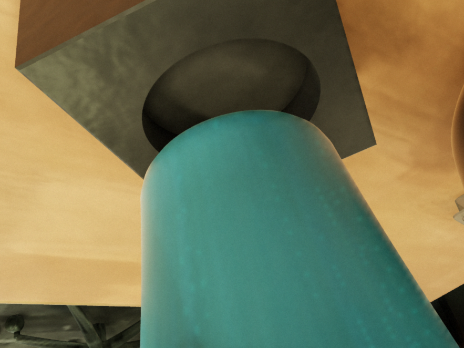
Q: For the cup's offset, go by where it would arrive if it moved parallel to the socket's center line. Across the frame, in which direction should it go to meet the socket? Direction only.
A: right
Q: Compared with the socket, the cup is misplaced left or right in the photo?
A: Left
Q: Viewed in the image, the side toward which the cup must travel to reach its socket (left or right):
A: Right
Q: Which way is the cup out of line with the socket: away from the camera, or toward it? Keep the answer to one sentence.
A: It is out of line toward the camera.
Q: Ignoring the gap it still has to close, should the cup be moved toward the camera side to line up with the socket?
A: No
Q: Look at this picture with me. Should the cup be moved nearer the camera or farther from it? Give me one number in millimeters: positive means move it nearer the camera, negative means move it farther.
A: -4 mm
